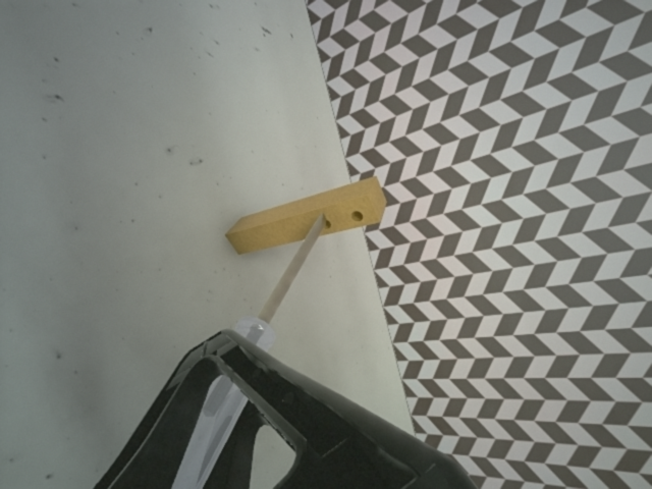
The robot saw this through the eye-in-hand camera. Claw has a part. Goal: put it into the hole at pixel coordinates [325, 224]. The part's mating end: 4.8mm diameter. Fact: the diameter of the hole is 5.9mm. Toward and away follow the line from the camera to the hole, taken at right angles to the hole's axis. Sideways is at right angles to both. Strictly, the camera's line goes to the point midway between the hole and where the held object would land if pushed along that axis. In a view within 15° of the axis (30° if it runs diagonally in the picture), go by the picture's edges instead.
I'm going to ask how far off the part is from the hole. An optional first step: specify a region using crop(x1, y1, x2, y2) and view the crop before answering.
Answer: crop(260, 160, 370, 270)
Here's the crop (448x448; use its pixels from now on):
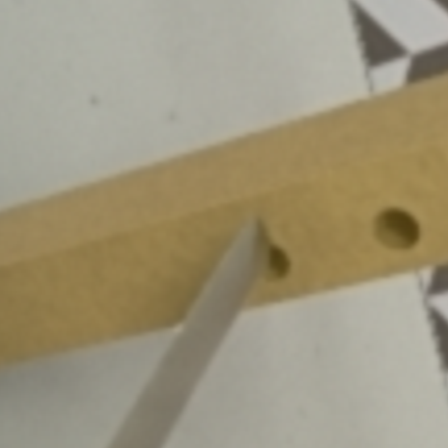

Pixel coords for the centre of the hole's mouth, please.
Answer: (267, 261)

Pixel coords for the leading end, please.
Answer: (263, 229)

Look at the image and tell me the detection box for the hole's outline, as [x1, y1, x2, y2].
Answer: [246, 242, 289, 280]

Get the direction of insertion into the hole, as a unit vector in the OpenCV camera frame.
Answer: [0.30, -0.59, 0.75]

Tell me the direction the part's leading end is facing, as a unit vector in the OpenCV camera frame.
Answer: [0.31, -0.59, 0.75]

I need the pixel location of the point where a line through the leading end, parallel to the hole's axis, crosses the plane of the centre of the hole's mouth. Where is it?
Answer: (270, 217)

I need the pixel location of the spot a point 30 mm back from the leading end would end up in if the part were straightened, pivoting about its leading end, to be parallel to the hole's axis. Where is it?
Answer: (175, 379)

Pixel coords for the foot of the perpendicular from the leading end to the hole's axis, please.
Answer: (260, 273)

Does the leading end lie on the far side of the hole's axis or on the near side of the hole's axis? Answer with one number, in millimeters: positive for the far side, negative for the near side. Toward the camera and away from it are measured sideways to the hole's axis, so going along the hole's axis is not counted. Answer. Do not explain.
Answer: -6.1

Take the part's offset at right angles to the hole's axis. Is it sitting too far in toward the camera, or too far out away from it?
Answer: Too far in toward the camera

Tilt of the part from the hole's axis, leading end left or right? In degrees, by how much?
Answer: 0°
